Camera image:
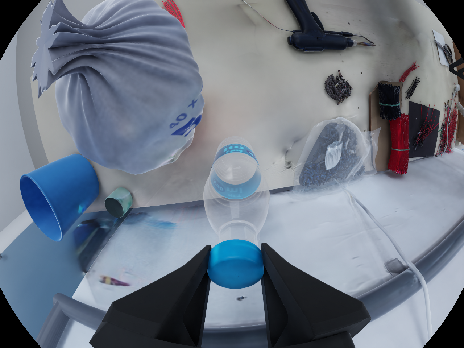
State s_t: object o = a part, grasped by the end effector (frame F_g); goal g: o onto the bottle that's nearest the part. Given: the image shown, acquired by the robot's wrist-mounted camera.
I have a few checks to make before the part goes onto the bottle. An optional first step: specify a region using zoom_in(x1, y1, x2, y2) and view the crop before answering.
zoom_in(190, 180, 290, 280)
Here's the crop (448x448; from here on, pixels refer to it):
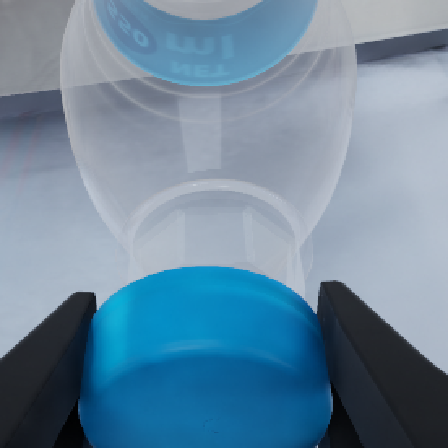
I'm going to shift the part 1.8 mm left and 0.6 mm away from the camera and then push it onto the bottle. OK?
No. That move goes the wrong way. Swing the part's tail end 2° away from the camera, pivoting on its leading end. Shift the part 1.8 mm right and 0.6 mm away from the camera. Then guide it straight on.
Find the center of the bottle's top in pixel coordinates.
[216, 318]
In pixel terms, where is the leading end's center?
[204, 348]
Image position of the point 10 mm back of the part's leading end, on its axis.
[205, 404]
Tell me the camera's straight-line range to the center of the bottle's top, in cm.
11.9 cm
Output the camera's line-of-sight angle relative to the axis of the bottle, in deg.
48
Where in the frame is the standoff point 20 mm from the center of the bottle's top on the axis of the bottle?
[219, 430]
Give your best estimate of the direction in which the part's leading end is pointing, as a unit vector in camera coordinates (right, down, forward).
[0.00, -0.36, 0.93]
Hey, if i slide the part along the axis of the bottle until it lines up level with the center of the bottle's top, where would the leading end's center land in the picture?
[204, 315]
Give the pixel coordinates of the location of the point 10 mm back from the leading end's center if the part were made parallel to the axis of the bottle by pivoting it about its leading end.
[205, 405]
